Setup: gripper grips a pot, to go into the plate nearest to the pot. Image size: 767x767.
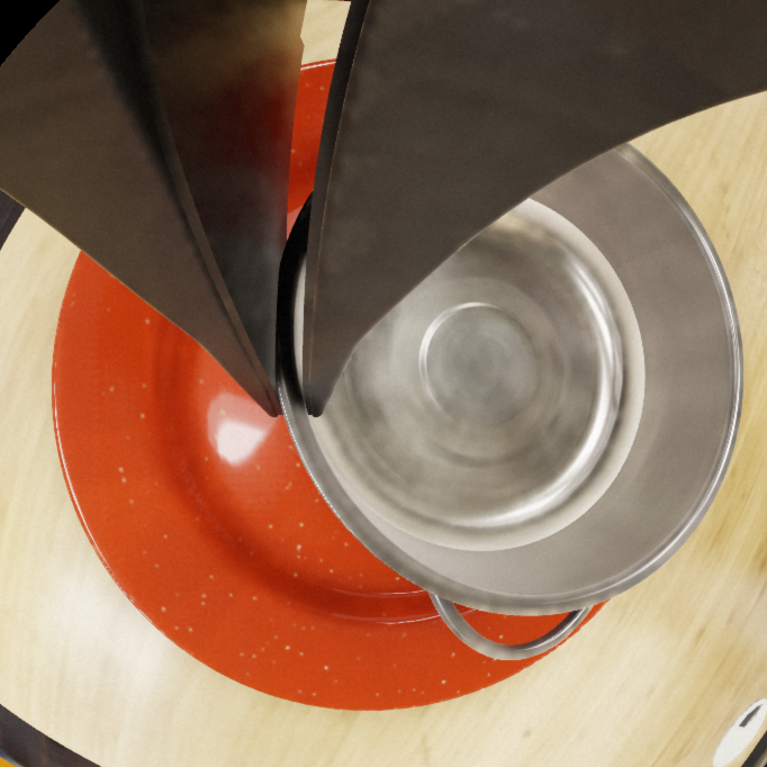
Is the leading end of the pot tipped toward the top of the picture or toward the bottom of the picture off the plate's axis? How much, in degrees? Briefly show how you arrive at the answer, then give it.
Leading end at [482, 365]
50 mm back along its center line: [569, 335]
If it were straight, that would be at [570, 355]
The difference has a component of 19.7 px toward the top of the picture
At about 4.54 px/mm, that's 19.7 / 4.54 = 4.3 mm
Its back end leans asin(4.3 / 50) = 5° that way, so its leading end points toward the bottom of the picture
Answer: Down, 5 degrees

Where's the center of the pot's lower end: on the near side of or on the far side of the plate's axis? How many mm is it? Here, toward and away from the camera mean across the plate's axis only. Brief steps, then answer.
Leading end at [482, 365], plate at [418, 374]
Gap along the axis ≈ 7.1 mm
Pushed straight in, it lands at [474, 366]
Its miss has a component of 56.6 px to the far side
Scale that way ≈ 2.89 px/mm
Offset = 56.6 / 2.89 = 19.6 mm
Answer: Far side, 19.6 mm
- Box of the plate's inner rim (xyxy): [64, 64, 683, 699]
